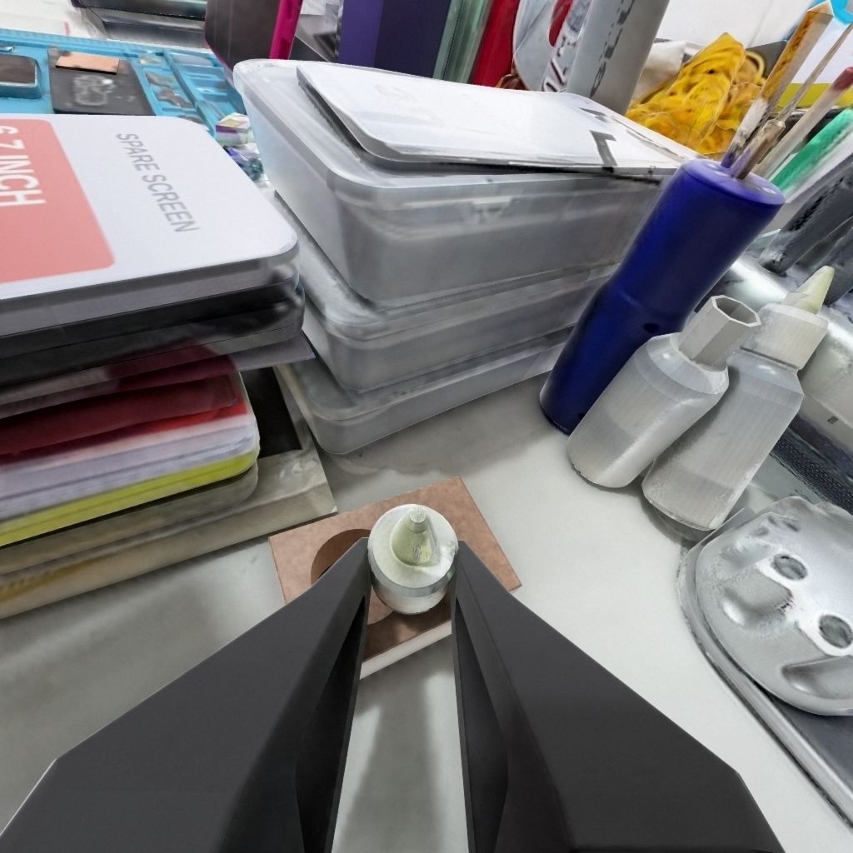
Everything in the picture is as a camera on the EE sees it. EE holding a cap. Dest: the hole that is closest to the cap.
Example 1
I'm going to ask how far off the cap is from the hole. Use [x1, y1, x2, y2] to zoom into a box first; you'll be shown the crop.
[210, 470, 540, 800]
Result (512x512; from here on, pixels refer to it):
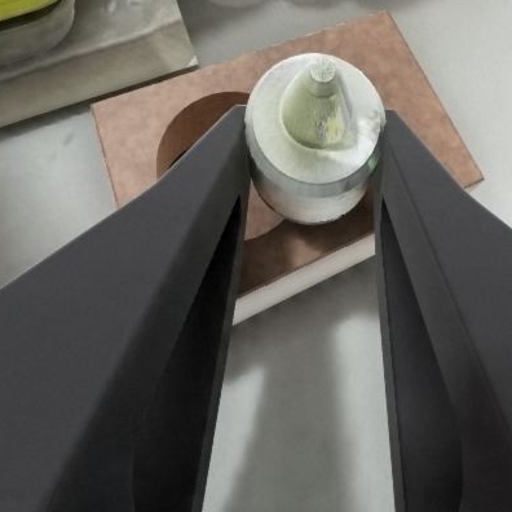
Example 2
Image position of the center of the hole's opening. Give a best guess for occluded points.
[232, 161]
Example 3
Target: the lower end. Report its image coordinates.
[310, 158]
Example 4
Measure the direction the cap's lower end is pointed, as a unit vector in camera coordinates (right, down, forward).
[-0.06, 0.59, 0.80]
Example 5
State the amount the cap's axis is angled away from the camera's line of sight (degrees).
17.3
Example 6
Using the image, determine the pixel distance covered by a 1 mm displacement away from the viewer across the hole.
5.4
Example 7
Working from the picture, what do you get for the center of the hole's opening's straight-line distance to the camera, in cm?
13.0 cm
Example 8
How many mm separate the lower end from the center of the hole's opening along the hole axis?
7 mm
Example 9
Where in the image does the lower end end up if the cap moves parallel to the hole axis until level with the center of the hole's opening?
[303, 172]
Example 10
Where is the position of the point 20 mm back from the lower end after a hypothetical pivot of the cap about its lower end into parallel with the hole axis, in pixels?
[331, 113]
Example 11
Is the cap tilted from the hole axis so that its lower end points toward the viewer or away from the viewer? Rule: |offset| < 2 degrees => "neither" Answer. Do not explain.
away
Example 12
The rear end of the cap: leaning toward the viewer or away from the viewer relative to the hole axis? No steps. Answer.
toward
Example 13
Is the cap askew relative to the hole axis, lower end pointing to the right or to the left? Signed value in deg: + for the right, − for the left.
7.2
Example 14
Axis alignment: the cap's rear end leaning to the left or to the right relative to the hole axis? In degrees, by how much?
7.2 degrees left
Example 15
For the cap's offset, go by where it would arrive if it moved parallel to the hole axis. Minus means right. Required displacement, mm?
13 mm
